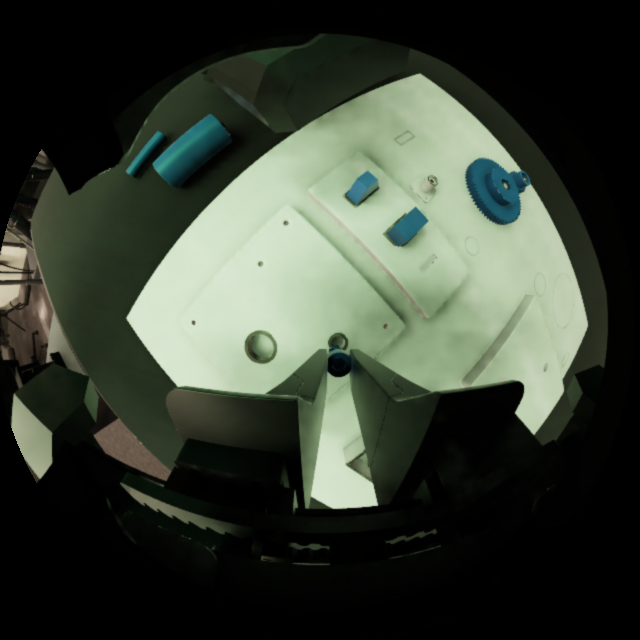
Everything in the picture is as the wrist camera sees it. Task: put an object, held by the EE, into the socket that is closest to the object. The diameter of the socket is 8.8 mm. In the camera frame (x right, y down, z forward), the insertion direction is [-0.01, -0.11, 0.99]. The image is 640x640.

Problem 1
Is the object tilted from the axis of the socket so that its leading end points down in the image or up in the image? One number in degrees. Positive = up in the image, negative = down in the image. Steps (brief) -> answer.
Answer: Leading end at [335, 351]
20 mm back along its center line: [337, 360]
If it were straight, that would be at [338, 361]
The difference has a component of 0.5 px up in the image
At about 1.91 px/mm, that's 0.5 / 1.91 = 0.3 mm
Its tail end leans asin(0.3 / 20) = 1° that way, so its leading end points down in the image
=> -1
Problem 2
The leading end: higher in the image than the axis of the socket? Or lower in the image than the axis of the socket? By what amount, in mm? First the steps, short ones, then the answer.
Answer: Leading end at [335, 351], socket at [338, 343]
Gap along the axis ≈ 8.3 mm
Pushed straight in, it lands at [334, 348]
Its miss has a component of 5.1 px down in the image
Scale that way ≈ 1.57 px/mm
Offset = 5.1 / 1.57 = 3.2 mm
=> Lower, 3.2 mm
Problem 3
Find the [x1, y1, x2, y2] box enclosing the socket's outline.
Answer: [331, 336, 345, 350]
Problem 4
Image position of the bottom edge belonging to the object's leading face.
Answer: [335, 358]
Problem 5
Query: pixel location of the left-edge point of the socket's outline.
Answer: [331, 343]
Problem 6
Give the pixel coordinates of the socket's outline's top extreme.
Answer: [338, 336]
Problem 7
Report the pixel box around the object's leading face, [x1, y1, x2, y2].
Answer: [328, 344, 341, 357]
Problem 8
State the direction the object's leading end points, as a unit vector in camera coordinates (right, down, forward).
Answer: [0.00, -0.09, 1.00]
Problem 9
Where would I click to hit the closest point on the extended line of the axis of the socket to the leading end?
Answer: [339, 346]
